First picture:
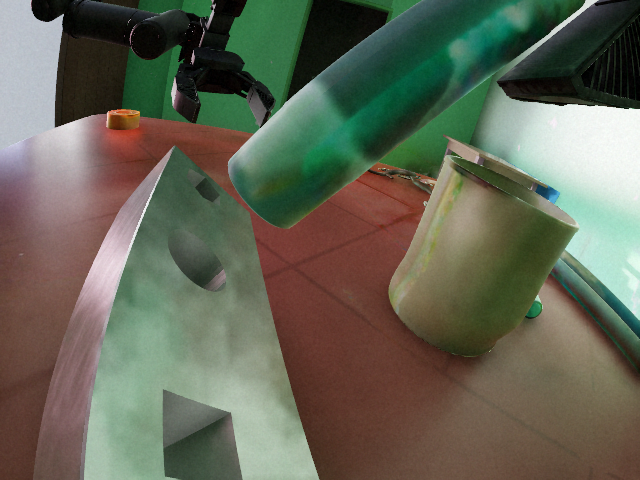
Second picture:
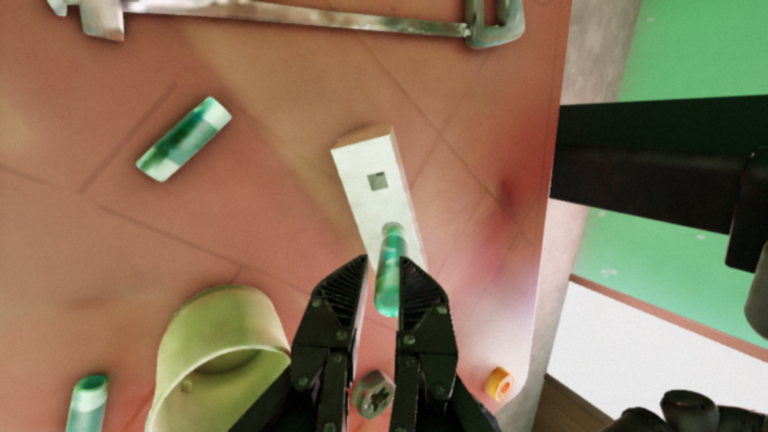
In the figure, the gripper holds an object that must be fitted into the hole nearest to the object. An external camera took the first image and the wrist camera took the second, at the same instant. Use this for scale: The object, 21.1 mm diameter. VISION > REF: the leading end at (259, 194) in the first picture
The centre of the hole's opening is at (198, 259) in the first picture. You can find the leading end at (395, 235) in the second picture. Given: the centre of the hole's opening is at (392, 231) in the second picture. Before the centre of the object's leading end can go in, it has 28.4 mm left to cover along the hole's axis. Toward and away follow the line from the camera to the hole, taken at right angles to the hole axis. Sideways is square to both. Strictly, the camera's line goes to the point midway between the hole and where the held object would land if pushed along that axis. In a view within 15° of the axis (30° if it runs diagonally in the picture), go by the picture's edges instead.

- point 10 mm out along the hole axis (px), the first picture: (221, 237)
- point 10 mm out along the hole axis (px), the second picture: (392, 237)
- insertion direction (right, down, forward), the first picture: [-0.77, 0.62, 0.15]
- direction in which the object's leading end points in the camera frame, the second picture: [0.06, -0.33, 0.94]
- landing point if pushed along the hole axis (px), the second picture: (396, 220)
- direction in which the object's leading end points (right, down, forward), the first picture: [-0.76, 0.59, 0.28]
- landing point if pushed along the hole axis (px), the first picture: (176, 272)
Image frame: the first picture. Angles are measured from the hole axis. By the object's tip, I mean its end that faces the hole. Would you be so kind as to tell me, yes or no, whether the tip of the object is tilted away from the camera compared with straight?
Yes
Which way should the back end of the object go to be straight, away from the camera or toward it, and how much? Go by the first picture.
Away from the camera, 8 degrees.
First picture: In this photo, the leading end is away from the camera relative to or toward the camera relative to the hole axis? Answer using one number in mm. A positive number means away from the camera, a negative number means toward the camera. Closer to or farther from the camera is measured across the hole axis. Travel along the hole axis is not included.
-13.0
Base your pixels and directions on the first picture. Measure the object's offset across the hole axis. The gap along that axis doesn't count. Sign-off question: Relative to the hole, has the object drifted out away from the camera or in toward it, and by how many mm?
In toward the camera, 13.0 mm
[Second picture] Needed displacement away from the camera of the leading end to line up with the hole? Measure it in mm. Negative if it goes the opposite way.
12.9
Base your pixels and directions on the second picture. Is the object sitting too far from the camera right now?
No
